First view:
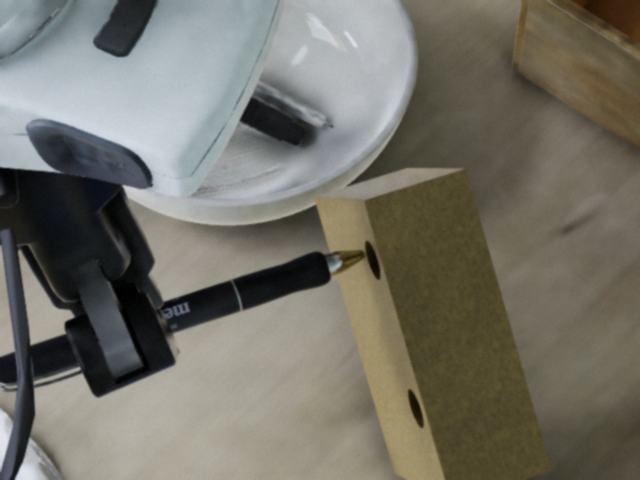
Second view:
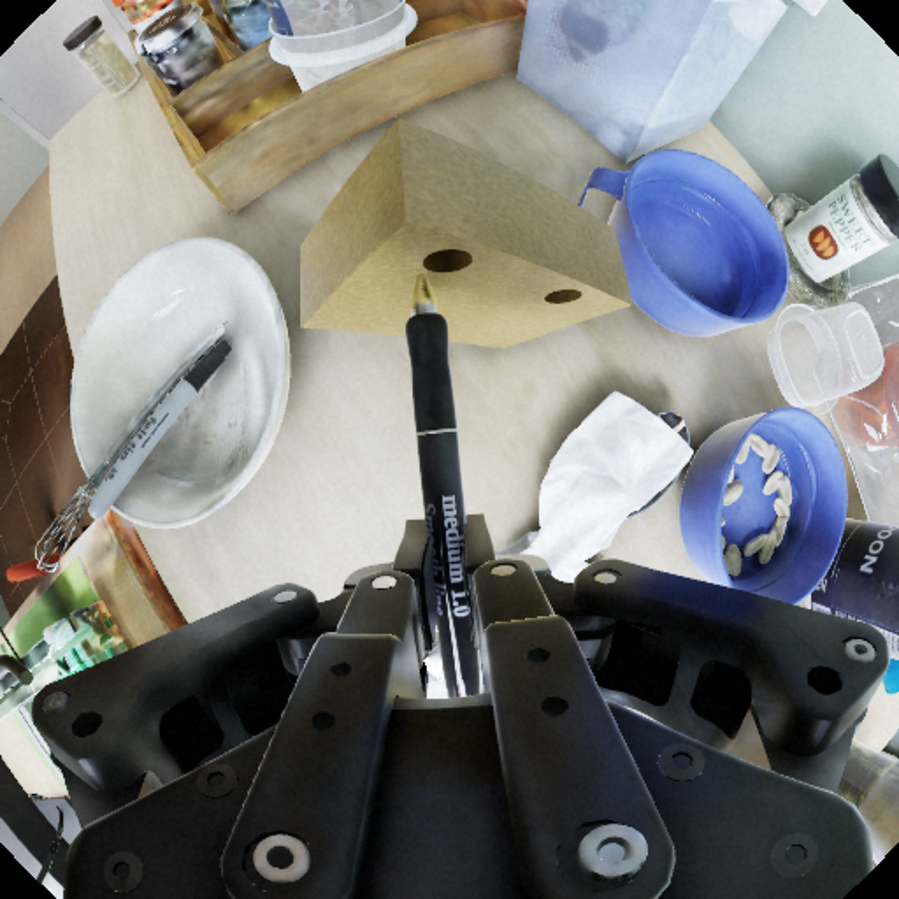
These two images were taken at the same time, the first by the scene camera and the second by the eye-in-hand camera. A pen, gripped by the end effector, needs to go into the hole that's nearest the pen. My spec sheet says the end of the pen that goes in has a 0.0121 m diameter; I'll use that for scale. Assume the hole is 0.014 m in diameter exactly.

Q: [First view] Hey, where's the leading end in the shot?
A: [363, 253]
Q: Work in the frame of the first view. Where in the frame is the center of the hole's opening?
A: [372, 260]
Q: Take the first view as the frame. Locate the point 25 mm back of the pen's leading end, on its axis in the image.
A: [295, 276]
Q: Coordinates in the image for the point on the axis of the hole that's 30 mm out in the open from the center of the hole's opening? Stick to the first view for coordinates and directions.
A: [289, 286]
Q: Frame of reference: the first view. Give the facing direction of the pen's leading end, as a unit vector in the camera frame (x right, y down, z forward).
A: [0.93, -0.30, 0.19]
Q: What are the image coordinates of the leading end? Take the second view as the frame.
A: [421, 275]
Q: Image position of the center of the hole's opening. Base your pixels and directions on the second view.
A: [447, 261]
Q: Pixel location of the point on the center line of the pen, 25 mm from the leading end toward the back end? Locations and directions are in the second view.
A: [429, 355]
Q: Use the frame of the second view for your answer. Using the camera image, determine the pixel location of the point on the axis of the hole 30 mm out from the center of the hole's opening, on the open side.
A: [459, 363]
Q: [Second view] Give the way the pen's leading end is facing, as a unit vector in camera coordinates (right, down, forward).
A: [-0.10, -1.00, 0.01]
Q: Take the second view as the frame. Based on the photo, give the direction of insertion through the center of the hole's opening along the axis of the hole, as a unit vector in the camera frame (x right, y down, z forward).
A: [-0.10, -0.99, 0.03]
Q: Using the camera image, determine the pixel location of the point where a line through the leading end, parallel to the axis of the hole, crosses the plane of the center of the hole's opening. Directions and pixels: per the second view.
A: [421, 274]
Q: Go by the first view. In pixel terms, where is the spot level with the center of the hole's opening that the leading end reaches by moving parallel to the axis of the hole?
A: [364, 253]
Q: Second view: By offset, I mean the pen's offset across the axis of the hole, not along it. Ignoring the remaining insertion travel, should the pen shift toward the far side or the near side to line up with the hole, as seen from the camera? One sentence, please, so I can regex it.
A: It should shift toward the near side.
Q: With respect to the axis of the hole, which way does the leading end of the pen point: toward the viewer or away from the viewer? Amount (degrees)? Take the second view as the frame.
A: 1 degree toward
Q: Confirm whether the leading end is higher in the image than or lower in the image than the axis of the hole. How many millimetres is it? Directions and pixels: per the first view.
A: 3 mm higher
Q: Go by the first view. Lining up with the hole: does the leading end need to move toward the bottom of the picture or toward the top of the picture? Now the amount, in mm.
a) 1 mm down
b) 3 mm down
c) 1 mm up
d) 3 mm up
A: b
